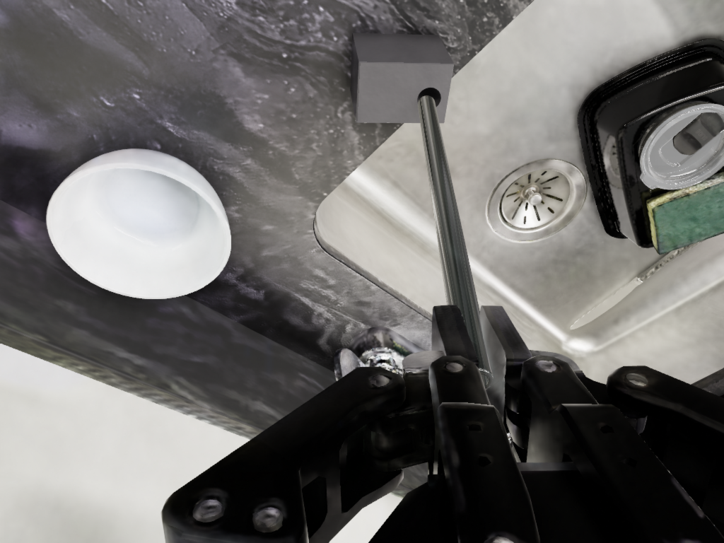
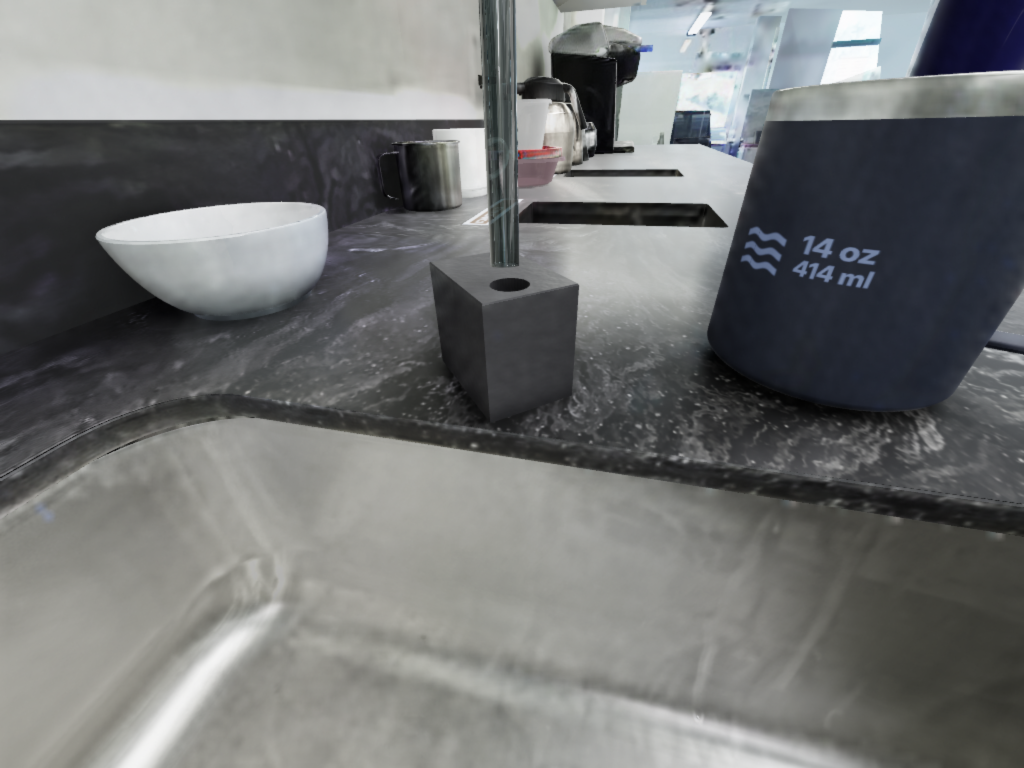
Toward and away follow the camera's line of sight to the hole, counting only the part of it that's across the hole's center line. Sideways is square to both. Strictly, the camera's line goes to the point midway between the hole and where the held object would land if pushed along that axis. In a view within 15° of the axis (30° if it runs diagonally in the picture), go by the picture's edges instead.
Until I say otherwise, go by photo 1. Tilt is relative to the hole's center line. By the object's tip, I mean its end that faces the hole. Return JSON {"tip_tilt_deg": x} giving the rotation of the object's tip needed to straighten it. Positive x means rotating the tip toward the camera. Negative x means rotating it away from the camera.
{"tip_tilt_deg": 6}
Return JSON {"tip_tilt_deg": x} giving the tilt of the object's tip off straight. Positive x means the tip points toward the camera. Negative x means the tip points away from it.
{"tip_tilt_deg": -6}
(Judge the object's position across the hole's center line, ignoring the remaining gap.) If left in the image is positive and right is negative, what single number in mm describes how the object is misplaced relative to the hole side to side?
+3 mm
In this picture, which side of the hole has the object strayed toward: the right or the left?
It has strayed toward the left.
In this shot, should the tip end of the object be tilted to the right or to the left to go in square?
It should be tilted to the left.
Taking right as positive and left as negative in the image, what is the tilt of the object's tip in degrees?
4°
